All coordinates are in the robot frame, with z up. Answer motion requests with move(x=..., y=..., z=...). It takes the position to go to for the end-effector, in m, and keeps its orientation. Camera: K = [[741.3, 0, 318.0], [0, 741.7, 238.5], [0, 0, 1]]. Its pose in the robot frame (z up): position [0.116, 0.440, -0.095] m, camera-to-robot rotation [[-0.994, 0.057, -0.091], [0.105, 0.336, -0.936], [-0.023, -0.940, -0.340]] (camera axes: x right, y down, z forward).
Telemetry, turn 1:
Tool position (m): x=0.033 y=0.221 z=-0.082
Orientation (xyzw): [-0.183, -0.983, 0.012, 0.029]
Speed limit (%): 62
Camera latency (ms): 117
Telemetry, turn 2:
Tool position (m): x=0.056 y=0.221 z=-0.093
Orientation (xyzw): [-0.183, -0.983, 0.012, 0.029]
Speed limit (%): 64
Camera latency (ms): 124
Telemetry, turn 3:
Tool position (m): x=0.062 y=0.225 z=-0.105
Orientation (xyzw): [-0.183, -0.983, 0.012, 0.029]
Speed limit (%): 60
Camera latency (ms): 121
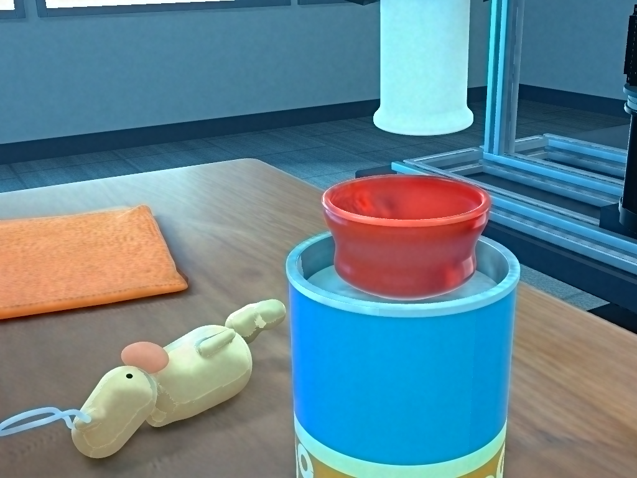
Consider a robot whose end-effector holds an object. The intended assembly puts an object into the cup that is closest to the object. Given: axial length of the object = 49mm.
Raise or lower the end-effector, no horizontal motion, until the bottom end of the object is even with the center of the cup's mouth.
move(x=0.062, y=0.225, z=-0.122)
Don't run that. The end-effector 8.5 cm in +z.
move(x=0.062, y=0.225, z=-0.020)
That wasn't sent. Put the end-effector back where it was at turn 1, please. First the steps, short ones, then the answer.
Now at x=0.062 y=0.225 z=-0.105
Move by x=-0.029 y=-0.004 z=0.023
x: 0.062 - 0.029 = 0.033
y: 0.225 - 0.004 = 0.221
z: -0.105 + 0.023 = -0.082
=> move(x=0.033, y=0.221, z=-0.082)
